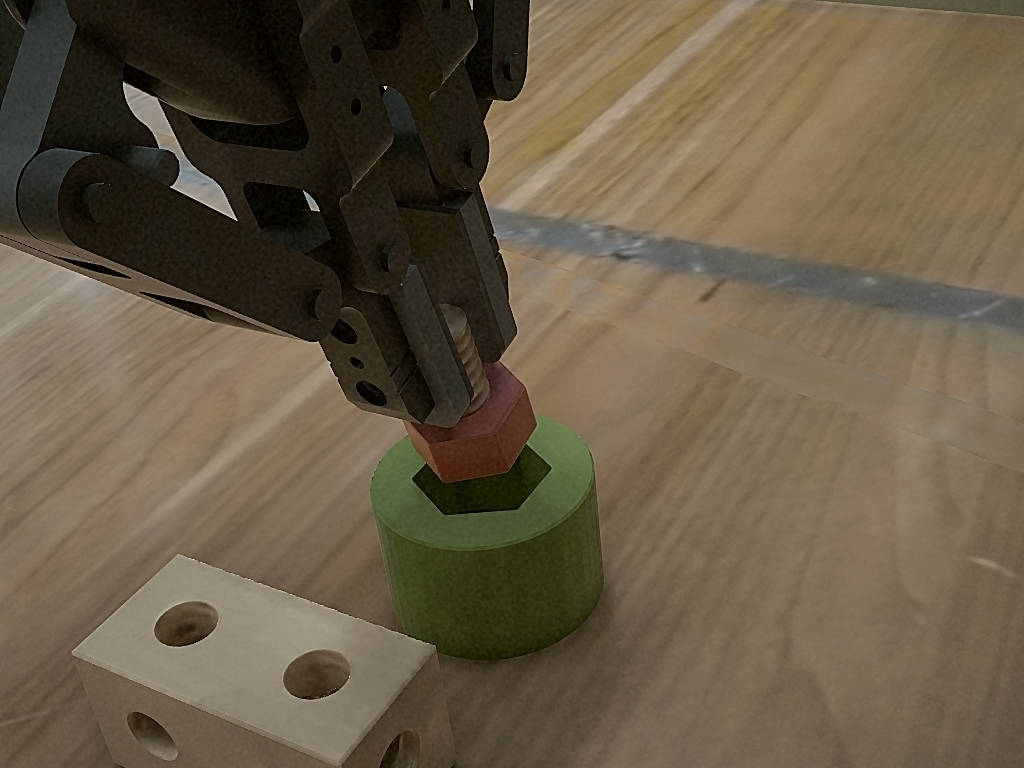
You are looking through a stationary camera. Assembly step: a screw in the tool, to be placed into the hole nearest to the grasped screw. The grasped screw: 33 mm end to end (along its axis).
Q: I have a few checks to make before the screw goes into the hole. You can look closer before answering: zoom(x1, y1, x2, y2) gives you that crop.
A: zoom(380, 300, 640, 560)
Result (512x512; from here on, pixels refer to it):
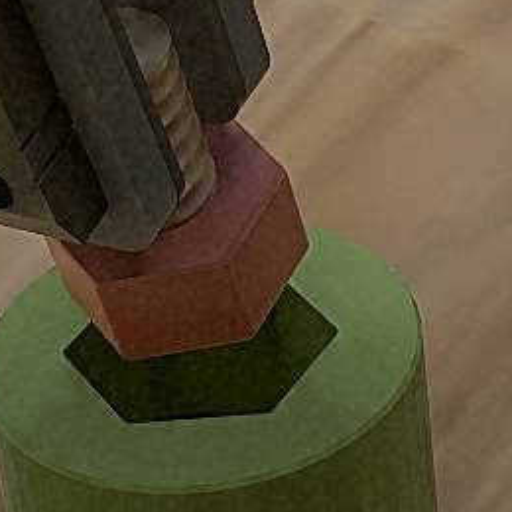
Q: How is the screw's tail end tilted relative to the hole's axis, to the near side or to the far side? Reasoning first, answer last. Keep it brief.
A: Leading end at (188, 271)
10 mm back along its center line: (164, 205)
If it were straight, that would be at (177, 192)
The difference has a component of 9.5 px to the near side
At about 5.57 px/mm, that's 9.5 / 5.57 = 1.7 mm
Its tail end leans asin(1.7 / 10) = 10° that way, so its leading end points to the far side
Answer: Near side
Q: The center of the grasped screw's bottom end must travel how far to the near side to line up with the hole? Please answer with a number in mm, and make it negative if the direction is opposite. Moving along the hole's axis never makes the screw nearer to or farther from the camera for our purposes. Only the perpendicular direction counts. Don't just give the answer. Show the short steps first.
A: Leading end at (188, 271), hole at (200, 341)
Gap along the axis ≈ 6.2 mm
Pushed straight in, it lands at (195, 319)
Its miss has a component of 23.2 px to the far side
Scale that way ≈ 5.81 px/mm
Offset = 23.2 / 5.81 = 4.0 mm
Answer: +4.0
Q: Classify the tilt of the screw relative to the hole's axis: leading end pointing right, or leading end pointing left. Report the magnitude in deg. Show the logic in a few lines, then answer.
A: Leading end at (188, 271)
10 mm back along its center line: (164, 205)
If it were straight, that would be at (177, 192)
The difference has a component of 14.1 px left
At about 9.89 px/mm, that's 14.1 / 9.89 = 1.4 mm
Its tail end leans asin(1.4 / 10) = 8° that way, so its leading end points right
Answer: Right, 8 degrees
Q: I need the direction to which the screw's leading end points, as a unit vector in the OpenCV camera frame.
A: [0.22, 0.69, 0.69]
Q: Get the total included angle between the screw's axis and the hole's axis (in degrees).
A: 13 degrees
